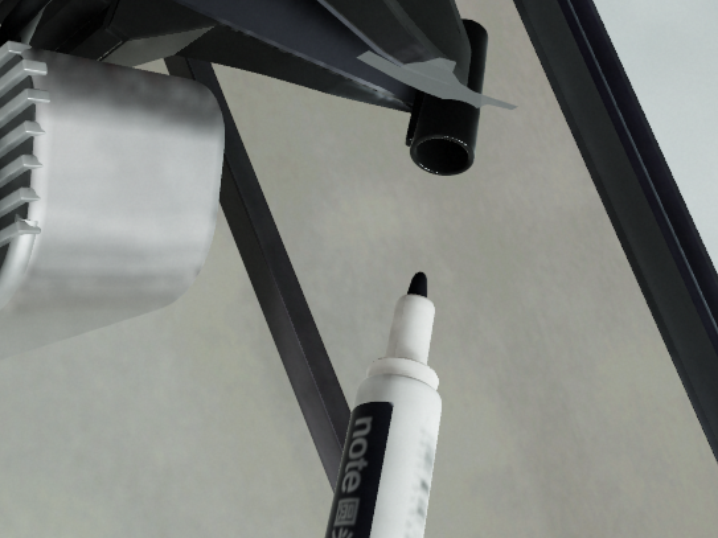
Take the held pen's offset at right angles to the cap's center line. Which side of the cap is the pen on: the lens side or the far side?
the lens side
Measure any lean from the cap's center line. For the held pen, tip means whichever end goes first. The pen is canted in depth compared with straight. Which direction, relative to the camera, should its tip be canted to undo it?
Toward the camera
